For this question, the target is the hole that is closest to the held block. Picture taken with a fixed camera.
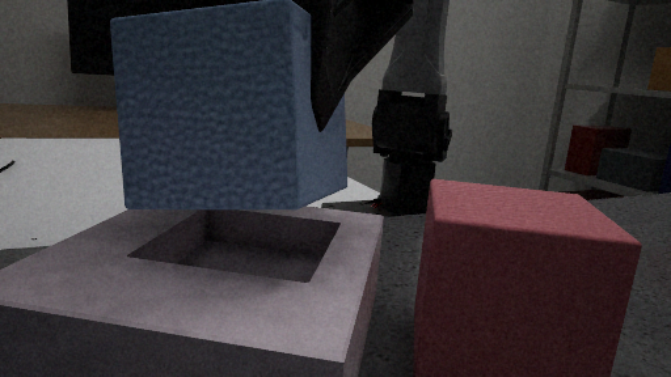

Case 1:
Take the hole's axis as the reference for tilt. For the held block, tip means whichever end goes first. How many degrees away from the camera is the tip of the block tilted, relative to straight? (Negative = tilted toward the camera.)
-9°
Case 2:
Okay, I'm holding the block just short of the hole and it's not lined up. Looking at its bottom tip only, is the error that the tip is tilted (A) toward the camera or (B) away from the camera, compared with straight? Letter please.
A
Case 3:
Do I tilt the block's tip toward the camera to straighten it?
No.
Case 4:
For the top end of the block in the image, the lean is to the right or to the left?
left
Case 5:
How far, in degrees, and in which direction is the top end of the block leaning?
5° to the left
